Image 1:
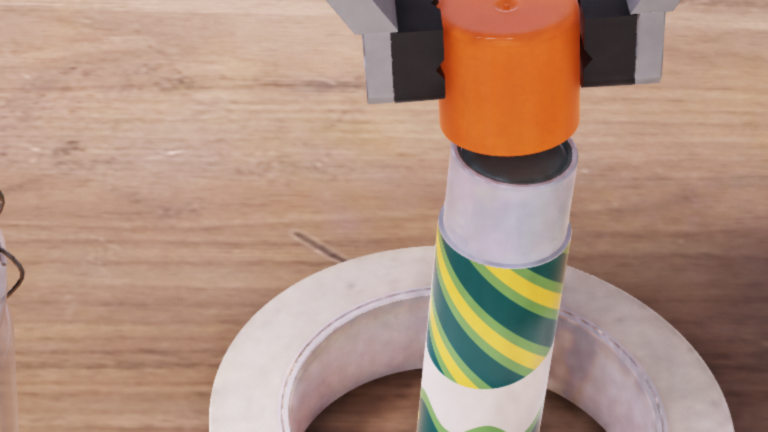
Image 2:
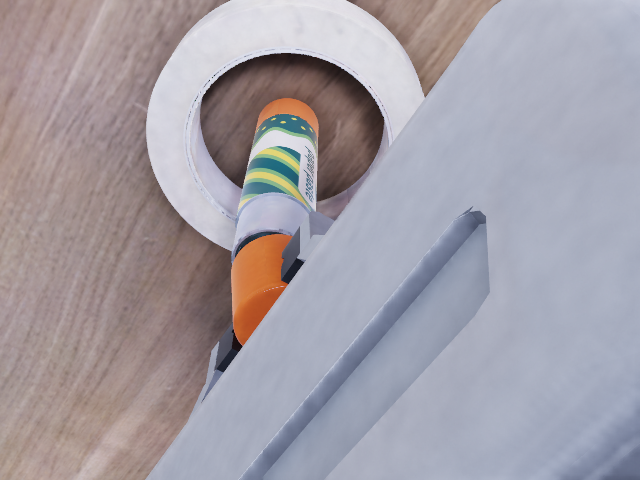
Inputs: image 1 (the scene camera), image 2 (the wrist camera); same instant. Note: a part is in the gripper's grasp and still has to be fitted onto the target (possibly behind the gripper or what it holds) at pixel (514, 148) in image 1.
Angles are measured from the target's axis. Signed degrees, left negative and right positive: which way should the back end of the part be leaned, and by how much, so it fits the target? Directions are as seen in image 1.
+8°

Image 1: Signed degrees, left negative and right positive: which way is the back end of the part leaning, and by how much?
-8°

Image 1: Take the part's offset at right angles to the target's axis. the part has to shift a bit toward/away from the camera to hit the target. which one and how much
toward, 1.2 mm

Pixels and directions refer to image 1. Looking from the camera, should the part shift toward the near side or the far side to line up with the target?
Near side

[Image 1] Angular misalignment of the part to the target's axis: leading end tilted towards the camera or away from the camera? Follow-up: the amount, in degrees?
Towards, 4°

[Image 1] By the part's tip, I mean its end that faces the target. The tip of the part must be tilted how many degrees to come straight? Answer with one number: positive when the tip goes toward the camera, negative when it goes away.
-4°
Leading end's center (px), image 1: [509, 119]
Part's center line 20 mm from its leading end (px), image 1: [507, 25]
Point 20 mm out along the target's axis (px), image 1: [526, 61]
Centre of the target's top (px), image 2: [271, 261]
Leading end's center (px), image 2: [276, 272]
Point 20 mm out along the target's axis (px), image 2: [265, 304]
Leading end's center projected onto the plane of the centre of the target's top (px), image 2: [277, 260]
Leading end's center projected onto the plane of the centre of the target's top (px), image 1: [506, 143]
